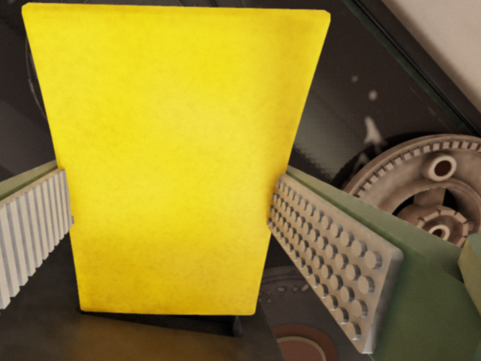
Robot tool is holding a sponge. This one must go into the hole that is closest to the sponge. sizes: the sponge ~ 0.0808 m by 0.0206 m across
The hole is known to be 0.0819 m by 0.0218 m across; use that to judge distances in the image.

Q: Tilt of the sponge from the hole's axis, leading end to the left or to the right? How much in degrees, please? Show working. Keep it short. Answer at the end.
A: Leading end at [167, 298]
50 mm back along its center line: [170, 211]
If it were straight, that would be at [187, 202]
The difference has a component of 14.7 px to the left
At about 2.41 px/mm, that's 14.7 / 2.41 = 6.1 mm
Its back end leans asin(6.1 / 50) = 7° that way, so its leading end points to the right
So: right, 7 degrees

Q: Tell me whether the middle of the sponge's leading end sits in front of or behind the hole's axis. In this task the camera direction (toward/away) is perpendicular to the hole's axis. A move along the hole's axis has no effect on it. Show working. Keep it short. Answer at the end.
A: Leading end at [167, 298], hole at [161, 311]
Gap along the axis ≈ 10.0 mm
Pushed straight in, it lands at [164, 315]
Its miss has a component of 3.5 px toward the viewer
Scale that way ≈ 1.36 px/mm
Offset = 3.5 / 1.36 = 2.6 mm
So: in front

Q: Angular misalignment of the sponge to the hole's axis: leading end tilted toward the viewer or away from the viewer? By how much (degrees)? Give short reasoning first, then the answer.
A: If it were straight, the sponge would be seen about 53° from end-on
It's seen about 41° from end-on
Its back end leans 53 - 41 = 12° toward the viewer, so its leading end points away from the viewer
So: away, 12 degrees

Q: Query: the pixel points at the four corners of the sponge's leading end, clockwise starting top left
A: [90, 281], [245, 284], [255, 318], [79, 313]

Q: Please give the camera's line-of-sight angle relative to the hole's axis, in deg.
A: 51 degrees

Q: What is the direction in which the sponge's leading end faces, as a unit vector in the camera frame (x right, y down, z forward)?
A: [-0.02, 0.86, 0.50]

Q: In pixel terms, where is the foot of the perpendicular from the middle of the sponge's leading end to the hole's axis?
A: [165, 294]

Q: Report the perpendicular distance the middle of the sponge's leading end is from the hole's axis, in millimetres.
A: 3.1 mm
